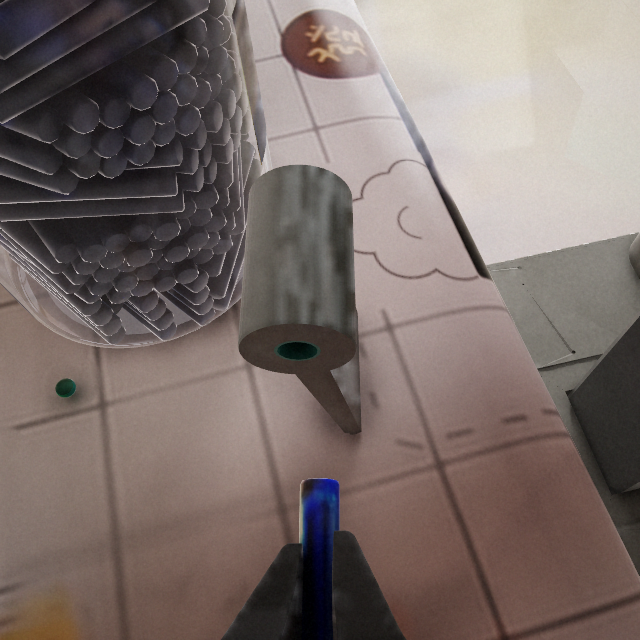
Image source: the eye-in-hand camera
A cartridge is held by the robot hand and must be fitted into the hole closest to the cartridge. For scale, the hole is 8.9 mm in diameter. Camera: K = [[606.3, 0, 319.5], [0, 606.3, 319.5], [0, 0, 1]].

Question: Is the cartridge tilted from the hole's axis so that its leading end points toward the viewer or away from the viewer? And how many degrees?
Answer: toward, 6°
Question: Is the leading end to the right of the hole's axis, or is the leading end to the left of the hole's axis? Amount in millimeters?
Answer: right, 4.9 mm
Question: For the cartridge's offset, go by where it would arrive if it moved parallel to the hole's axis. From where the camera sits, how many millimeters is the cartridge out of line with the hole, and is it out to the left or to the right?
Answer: 4.9 mm, to the right
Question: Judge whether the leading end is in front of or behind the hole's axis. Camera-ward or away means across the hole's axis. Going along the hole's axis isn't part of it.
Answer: in front
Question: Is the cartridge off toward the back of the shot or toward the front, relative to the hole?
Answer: Toward the front
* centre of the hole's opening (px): [297, 351]
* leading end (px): [319, 480]
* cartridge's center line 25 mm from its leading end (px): [319, 628]
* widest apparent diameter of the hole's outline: 41 px
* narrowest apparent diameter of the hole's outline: 17 px
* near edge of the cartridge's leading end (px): [320, 477]
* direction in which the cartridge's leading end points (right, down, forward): [0.01, -0.92, 0.38]
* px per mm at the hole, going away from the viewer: 1.9
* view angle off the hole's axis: 64°
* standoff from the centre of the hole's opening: 30.5 mm
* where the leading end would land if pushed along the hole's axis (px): [320, 336]
